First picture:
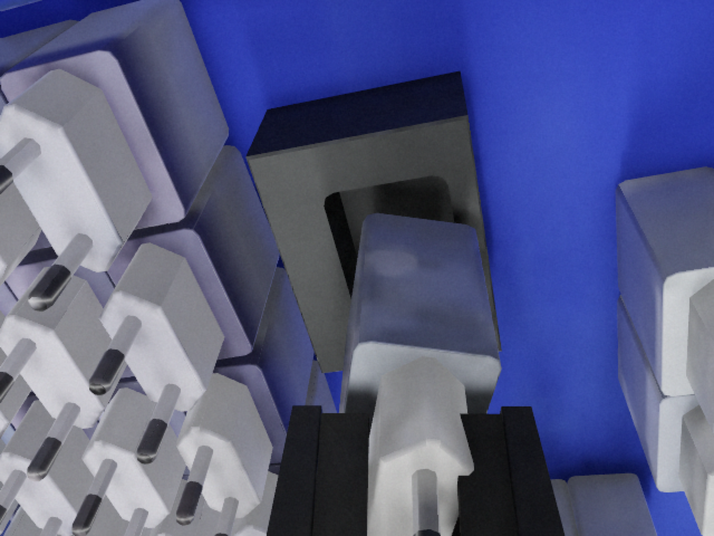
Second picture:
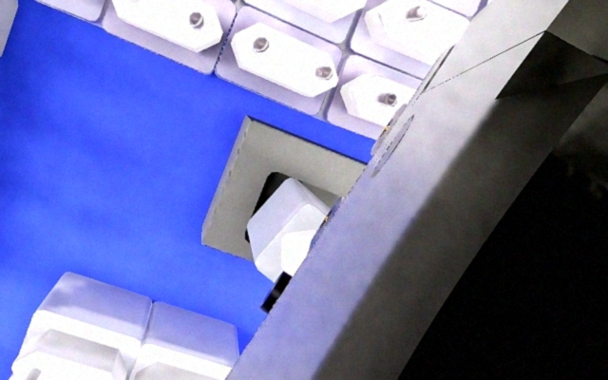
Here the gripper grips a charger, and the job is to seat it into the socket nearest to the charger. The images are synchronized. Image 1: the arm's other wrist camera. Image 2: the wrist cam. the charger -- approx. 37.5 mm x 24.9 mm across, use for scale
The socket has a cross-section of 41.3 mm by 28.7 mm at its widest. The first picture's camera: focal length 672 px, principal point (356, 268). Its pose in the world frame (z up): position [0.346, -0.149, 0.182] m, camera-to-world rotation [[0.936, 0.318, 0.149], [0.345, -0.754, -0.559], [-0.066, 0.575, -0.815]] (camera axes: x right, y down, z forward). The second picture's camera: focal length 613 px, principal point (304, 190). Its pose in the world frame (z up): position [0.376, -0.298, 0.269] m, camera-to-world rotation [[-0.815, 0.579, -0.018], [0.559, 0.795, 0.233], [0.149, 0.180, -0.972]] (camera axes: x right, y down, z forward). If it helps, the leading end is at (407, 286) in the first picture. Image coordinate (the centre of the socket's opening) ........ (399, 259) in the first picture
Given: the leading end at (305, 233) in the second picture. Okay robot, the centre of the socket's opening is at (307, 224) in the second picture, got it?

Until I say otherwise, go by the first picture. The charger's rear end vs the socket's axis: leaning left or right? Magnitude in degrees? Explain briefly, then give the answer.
Leading end at (407, 286)
50 mm back along its center line: (412, 462)
If it were straight, that would be at (406, 463)
The difference has a component of 5.5 px right
At about 5.94 px/mm, that's 5.5 / 5.94 = 0.9 mm
Its rear end leans asin(0.9 / 50) = 1° that way, so its leading end points left
=> right, 1 deg
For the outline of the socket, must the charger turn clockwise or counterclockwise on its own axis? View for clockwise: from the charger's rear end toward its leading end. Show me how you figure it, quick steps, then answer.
Across its leading end, its midline runs from (354, 280) to (461, 293)
Matched to the socket, that would run from (355, 295) to (461, 278)
So it's rolled about 20° clockwise
=> counterclockwise
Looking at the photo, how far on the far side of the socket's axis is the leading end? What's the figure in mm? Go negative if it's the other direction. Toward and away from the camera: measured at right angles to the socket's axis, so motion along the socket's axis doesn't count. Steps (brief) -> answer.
The first picture: leading end at (407, 286), socket at (399, 259)
The second picture: leading end at (305, 233), socket at (307, 224)
Let g be the gap along the axis, d the offset away from the first picture's camera, and s the offset to the right in the first picture
s ≈ 2.0 mm
In the first picture it looks 6.3 mm out along the axis: 0.56 g + 0.83 d - 0.01 s = 6.3
In the second picture it looks 2.5 mm out along the axis: 0.28 g - 0.88 d + 0.39 s = 2.5
Solving: g = 9.6 mm, d = 1.1 mm
=> 1.1
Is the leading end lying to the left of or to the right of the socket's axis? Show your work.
Leading end at (407, 286), socket at (399, 259)
Gap along the axis ≈ 9.5 mm
Pushed straight in, it lands at (407, 263)
Its miss has a component of 8.3 px right
Scale that way ≈ 4.16 px/mm
Offset = 8.3 / 4.16 = 2.0 mm
=> right
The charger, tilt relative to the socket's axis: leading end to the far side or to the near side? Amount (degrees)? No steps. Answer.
0 deg
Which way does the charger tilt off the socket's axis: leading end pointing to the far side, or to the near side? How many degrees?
0 deg
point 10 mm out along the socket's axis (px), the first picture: (399, 284)
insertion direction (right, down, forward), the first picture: [0.07, -0.58, 0.82]
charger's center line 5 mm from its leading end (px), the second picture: (307, 237)
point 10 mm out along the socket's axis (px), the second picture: (311, 230)
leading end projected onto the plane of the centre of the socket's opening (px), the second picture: (301, 226)
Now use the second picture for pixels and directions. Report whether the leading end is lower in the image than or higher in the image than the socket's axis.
lower
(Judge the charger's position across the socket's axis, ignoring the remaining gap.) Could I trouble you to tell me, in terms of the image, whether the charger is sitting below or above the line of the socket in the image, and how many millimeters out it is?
Below, 1.0 mm
